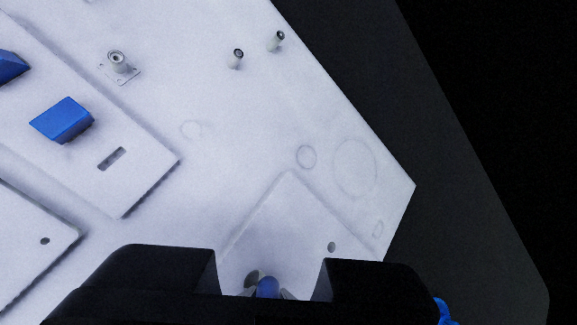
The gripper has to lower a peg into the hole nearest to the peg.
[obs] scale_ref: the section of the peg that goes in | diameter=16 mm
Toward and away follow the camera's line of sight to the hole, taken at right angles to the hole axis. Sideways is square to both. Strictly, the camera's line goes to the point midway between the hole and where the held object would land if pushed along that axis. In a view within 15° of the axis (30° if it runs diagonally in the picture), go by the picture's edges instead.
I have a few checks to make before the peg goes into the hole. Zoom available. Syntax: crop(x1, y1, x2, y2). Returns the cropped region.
crop(220, 225, 320, 325)
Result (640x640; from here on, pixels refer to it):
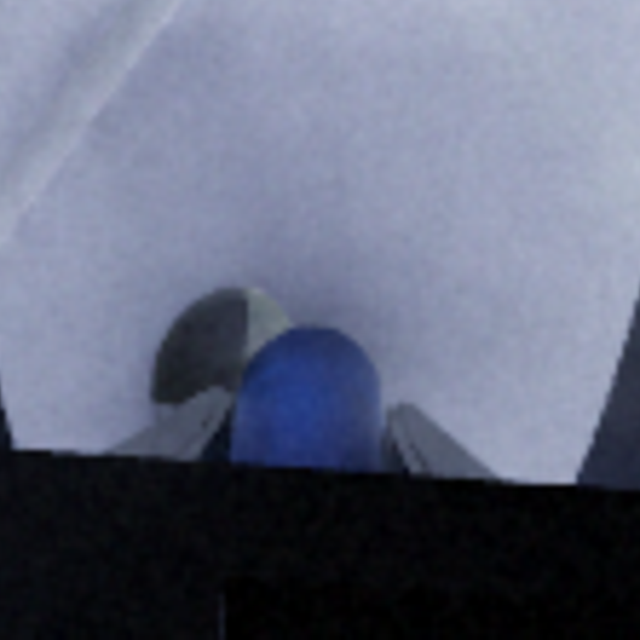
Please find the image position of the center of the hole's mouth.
[225, 368]
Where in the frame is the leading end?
[310, 401]
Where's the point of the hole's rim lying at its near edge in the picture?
[174, 324]
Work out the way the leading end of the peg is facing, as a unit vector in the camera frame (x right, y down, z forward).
[-0.05, 0.16, 0.99]
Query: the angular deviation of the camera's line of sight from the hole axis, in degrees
29
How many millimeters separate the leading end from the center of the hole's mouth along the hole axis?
7 mm
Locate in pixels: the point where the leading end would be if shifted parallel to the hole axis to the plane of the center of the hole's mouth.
[283, 379]
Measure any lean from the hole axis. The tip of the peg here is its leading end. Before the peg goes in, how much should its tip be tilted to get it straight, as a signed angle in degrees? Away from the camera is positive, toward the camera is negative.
-22°
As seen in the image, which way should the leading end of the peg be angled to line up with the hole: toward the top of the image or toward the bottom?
bottom
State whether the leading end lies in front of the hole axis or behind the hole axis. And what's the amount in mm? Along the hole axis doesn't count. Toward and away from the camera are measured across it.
7 mm behind
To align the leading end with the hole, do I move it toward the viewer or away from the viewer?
toward
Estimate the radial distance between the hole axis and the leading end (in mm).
8
